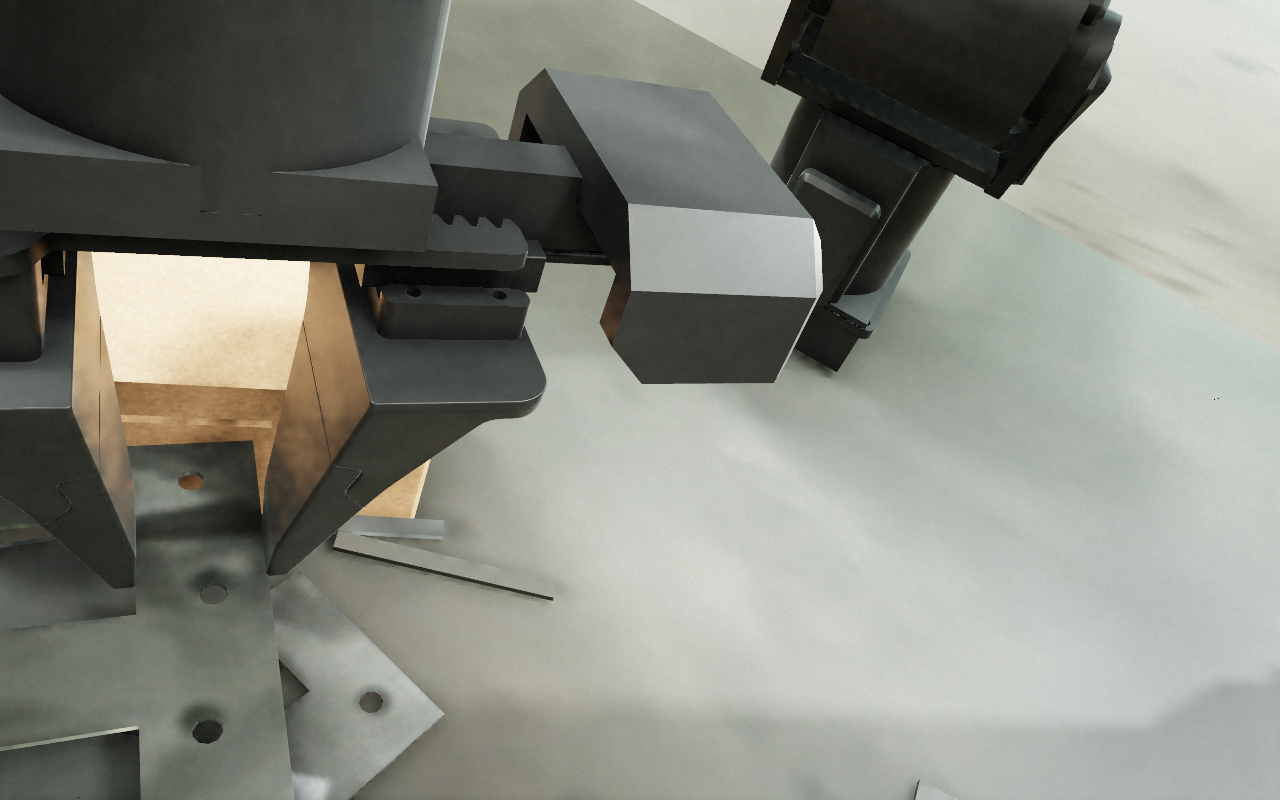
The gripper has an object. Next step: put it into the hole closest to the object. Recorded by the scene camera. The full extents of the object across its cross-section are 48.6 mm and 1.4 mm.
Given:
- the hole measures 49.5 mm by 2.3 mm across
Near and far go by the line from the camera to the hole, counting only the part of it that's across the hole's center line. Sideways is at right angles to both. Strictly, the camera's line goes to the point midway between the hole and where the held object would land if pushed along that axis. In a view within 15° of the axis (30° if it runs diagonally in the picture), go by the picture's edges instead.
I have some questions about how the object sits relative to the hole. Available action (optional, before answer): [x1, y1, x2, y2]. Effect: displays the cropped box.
[0, 260, 540, 800]
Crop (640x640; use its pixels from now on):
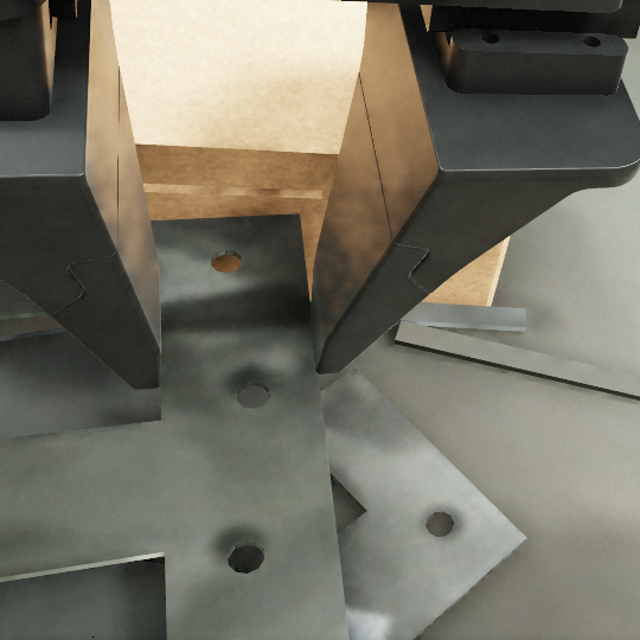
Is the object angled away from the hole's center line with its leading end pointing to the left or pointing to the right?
left
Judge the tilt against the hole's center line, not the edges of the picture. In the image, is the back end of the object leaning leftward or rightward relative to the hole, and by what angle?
Rightward, 6°
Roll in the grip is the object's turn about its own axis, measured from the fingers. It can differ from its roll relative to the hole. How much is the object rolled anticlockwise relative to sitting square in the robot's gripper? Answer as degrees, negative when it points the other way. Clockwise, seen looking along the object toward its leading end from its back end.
1
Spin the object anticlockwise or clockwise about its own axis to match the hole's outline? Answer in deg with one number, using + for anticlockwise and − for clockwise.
-1
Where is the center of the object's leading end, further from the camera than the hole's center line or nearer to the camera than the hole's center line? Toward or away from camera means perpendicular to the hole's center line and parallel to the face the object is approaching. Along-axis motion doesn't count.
further
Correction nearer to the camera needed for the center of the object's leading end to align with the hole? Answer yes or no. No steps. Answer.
yes
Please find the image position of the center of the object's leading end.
[151, 223]
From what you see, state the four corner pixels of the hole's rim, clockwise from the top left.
[13, 178], [322, 190], [321, 198], [14, 186]
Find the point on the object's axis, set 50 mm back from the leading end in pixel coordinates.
[157, 480]
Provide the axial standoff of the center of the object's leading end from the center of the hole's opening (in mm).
6.4 mm
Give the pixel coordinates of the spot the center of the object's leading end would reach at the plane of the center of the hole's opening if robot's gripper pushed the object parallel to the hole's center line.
[155, 195]
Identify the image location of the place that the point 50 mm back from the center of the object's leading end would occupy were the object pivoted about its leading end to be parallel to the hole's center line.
[117, 483]
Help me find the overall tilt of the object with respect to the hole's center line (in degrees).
6°
